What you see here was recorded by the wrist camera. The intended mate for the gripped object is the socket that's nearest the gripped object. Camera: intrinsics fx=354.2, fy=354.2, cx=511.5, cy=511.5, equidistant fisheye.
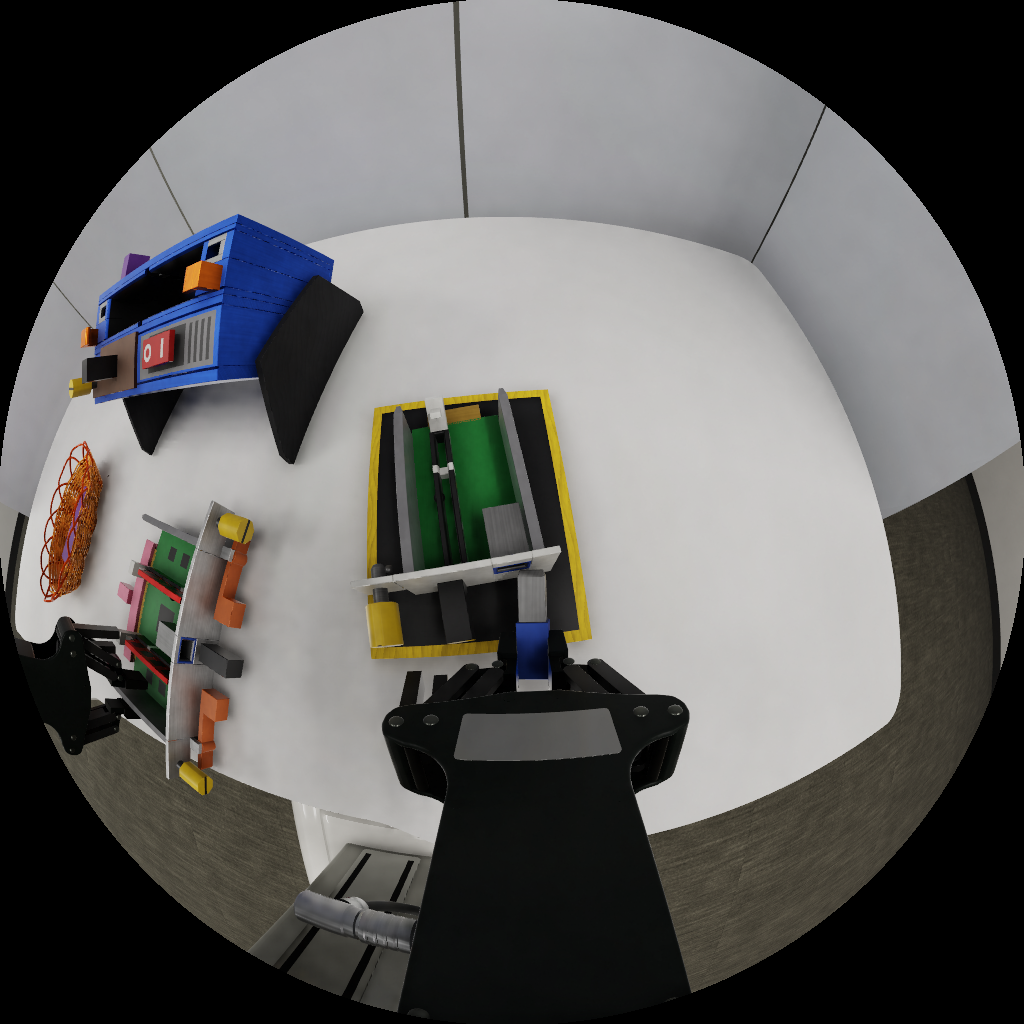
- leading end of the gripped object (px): [531, 569]
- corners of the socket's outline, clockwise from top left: [496, 568], [527, 562], [526, 567], [497, 573]
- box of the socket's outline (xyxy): [496, 562, 527, 573]
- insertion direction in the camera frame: [-0.19, -0.91, 0.36]
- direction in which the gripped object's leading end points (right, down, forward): [-0.03, -0.99, 0.15]
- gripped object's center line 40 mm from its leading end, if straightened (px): [550, 658]
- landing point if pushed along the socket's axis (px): [530, 564]
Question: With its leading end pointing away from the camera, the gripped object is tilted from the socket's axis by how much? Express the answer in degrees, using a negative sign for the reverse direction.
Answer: -12
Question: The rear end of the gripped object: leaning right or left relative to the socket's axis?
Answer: left
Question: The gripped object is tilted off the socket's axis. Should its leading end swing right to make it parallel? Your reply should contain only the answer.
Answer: no
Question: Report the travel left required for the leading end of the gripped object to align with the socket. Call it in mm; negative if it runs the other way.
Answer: 8
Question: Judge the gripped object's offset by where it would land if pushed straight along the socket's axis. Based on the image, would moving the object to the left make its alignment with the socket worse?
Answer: No
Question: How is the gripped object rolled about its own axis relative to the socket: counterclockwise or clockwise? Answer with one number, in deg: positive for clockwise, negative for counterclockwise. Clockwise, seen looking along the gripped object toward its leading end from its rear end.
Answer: -11
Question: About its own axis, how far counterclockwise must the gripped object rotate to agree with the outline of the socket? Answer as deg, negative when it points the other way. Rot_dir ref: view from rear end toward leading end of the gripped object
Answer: -11
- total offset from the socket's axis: 8 mm
